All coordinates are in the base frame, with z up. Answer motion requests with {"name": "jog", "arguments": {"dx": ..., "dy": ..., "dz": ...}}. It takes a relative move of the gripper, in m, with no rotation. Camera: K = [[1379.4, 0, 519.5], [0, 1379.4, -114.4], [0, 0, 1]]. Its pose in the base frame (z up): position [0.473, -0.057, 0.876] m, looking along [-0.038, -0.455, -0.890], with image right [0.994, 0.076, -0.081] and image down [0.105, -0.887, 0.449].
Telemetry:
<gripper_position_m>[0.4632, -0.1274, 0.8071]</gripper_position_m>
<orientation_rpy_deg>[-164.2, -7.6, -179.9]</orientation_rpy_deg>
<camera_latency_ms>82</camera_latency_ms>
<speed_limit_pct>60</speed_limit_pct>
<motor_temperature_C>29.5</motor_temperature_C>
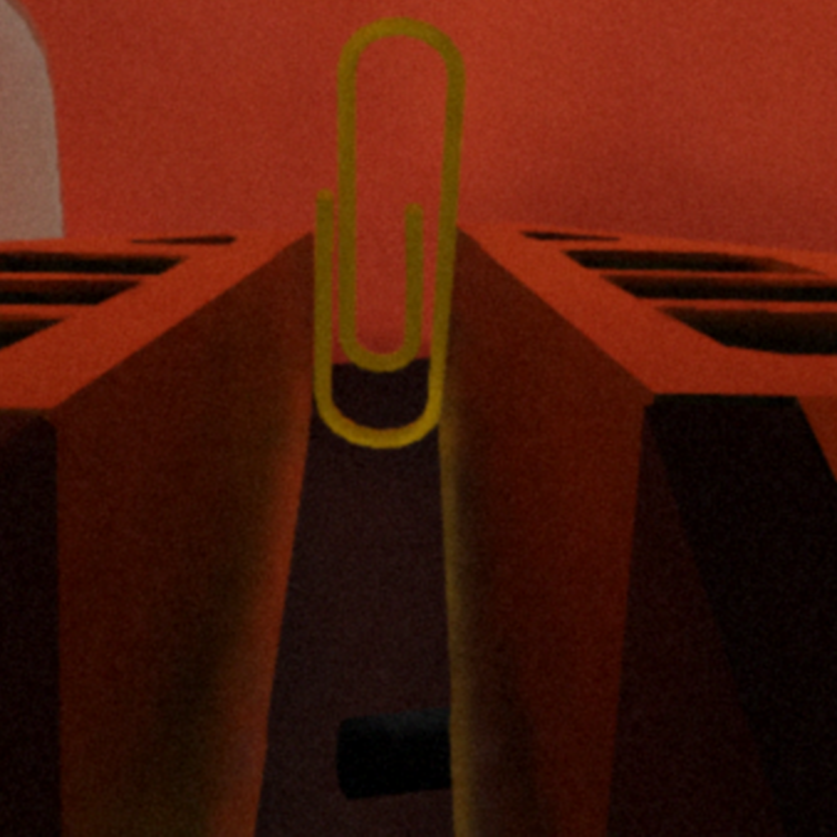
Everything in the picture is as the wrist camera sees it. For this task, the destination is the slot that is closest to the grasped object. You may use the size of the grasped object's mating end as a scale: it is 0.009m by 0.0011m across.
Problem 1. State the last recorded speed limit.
60%
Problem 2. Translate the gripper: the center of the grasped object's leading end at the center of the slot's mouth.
{"name": "jog", "arguments": {"dx": 0.0048, "dy": -0.0344, "dz": -0.0002}}
